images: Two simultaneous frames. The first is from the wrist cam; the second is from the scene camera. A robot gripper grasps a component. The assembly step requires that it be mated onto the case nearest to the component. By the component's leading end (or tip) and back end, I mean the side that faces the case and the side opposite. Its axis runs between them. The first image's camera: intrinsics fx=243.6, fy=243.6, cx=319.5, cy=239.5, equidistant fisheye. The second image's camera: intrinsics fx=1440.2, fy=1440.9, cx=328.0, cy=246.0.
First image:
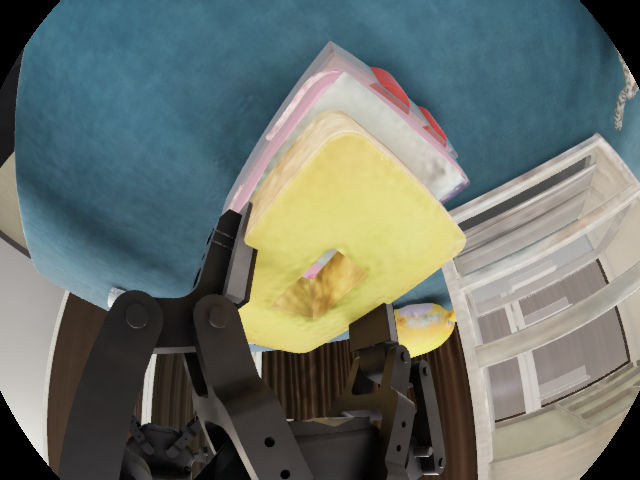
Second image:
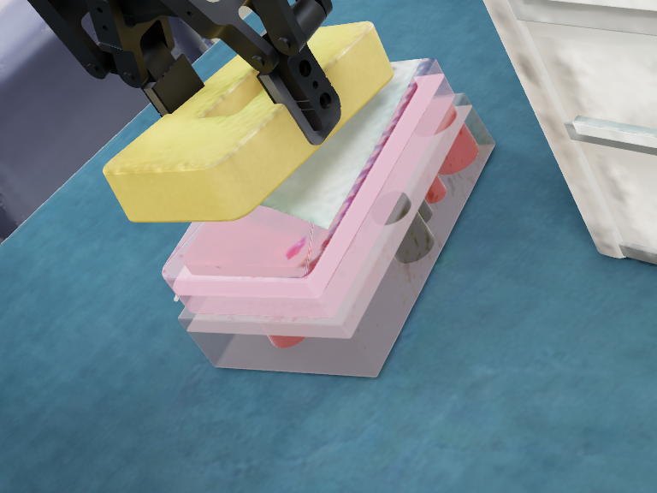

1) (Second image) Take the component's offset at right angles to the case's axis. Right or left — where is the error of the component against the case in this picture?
Left

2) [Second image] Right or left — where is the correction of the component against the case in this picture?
Right

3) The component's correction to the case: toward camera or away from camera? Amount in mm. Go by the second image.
Toward camera, 2.6 mm.

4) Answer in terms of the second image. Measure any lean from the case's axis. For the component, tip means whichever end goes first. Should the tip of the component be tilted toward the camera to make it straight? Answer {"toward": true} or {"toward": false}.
{"toward": false}

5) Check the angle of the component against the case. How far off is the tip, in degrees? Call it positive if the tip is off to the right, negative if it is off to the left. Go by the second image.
-6°

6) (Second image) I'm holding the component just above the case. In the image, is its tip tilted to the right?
No

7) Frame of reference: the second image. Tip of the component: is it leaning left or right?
Left.

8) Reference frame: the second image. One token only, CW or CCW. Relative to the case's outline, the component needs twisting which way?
CCW

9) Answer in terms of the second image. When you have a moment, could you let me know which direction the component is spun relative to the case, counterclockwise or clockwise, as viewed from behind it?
Clockwise

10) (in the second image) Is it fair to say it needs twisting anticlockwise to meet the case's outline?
Yes
